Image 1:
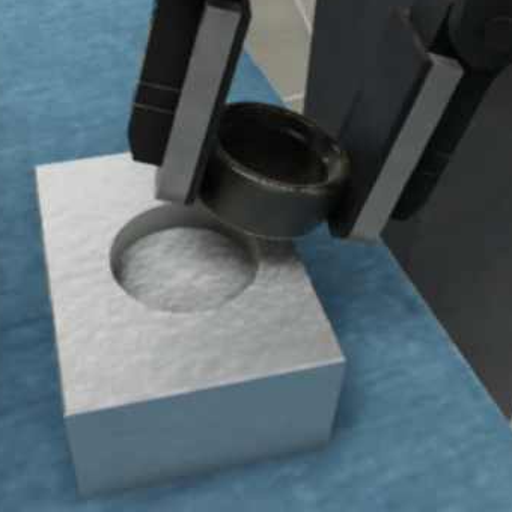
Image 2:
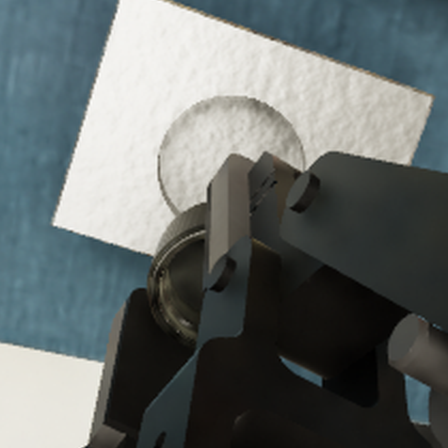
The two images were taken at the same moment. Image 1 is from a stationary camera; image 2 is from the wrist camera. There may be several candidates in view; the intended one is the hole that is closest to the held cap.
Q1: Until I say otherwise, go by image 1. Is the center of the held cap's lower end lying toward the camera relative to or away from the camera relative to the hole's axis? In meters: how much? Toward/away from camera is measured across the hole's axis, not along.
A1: 0.0081 m away
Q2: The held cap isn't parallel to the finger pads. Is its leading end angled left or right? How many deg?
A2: 0 degrees
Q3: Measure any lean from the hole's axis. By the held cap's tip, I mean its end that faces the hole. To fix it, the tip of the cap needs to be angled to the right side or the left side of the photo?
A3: It needs to be angled to the right side.
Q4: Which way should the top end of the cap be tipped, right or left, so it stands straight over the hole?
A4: It should be tipped left.
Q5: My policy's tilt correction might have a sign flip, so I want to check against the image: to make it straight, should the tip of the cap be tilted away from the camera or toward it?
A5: The tip should be tilted away from the camera.
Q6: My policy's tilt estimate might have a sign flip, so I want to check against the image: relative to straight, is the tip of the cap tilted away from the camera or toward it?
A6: The tip is tilted toward the camera.
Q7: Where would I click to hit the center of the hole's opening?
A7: (184, 253)
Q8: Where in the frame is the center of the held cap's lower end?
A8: (257, 194)
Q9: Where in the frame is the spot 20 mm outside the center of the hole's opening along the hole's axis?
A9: (183, 173)
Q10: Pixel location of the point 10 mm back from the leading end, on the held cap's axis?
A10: (274, 151)
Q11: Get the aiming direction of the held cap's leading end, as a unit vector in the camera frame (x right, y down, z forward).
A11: [-0.25, 0.76, 0.60]
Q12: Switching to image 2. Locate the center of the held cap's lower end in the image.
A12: (228, 260)
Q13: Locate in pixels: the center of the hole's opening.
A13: (232, 169)
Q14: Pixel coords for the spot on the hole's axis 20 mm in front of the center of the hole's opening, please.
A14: (233, 189)
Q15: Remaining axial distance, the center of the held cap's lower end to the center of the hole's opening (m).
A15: 0.0083 m
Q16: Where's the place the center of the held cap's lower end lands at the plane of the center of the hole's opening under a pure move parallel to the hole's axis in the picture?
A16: (228, 249)
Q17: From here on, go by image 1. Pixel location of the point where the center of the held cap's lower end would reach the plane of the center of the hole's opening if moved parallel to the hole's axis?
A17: (255, 225)
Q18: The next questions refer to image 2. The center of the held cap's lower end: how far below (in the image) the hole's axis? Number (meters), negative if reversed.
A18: 0.0156
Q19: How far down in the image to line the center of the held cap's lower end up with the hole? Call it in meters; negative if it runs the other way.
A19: -0.0156
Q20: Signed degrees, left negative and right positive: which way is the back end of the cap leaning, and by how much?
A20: -3°
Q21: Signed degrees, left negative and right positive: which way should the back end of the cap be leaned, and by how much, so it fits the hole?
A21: +3°
